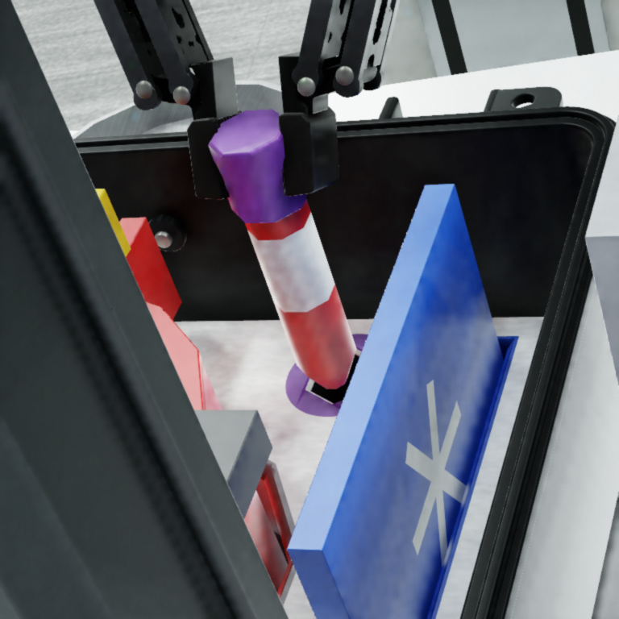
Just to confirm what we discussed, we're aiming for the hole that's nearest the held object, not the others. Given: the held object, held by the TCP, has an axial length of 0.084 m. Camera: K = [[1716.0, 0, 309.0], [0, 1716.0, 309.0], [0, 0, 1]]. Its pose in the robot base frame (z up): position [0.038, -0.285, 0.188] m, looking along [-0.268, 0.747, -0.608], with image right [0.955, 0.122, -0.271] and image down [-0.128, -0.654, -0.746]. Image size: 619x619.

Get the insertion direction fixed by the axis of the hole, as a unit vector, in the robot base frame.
[0.00, 0.00, -1.00]
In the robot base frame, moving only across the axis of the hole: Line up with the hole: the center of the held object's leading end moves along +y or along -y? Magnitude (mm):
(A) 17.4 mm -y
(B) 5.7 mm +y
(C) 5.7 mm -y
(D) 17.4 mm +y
B
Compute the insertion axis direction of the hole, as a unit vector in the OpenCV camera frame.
[0.27, 0.75, 0.61]
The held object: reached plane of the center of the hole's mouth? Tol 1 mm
no
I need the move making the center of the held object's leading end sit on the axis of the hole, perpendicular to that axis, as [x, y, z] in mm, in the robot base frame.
[0.9, 5.7, 0.0]
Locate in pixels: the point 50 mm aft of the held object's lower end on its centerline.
[285, 238]
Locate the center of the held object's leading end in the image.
[335, 381]
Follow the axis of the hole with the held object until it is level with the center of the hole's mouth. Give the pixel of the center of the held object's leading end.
[337, 388]
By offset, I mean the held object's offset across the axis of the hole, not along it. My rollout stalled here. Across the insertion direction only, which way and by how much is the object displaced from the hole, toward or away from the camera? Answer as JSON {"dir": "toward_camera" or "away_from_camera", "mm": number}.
{"dir": "toward_camera", "mm": 5.1}
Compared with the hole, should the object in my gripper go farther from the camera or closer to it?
It should go farther from the camera.
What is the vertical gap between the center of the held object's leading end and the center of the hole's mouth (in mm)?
2.9 mm
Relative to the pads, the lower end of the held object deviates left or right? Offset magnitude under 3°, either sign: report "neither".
neither
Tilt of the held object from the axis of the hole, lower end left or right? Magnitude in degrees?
left, 1°
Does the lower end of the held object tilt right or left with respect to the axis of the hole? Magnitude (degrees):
left, 1°
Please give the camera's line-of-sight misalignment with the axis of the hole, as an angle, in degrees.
50°
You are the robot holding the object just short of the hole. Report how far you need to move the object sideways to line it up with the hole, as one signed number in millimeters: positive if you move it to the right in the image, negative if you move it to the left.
+2.7 mm
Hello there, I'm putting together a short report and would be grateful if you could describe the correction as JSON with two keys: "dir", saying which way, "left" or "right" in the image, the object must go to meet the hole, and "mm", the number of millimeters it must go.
{"dir": "right", "mm": 2.7}
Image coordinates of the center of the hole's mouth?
[343, 374]
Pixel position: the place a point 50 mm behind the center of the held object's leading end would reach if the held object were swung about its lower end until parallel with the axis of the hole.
[283, 239]
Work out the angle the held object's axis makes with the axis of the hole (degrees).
1°
